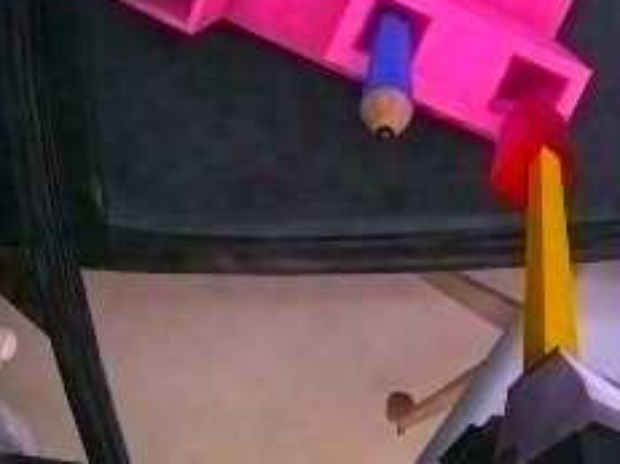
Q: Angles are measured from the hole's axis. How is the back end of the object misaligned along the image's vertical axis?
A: Tilted up

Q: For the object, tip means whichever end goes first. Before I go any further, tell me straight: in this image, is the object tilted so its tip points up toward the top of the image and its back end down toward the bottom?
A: No

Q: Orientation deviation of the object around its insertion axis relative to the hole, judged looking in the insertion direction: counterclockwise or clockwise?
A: clockwise

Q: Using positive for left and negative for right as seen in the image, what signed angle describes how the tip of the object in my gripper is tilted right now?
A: -10.3°

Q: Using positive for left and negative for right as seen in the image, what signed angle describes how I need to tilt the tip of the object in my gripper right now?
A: 10.3°

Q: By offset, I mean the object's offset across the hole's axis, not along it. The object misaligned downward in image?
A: Yes
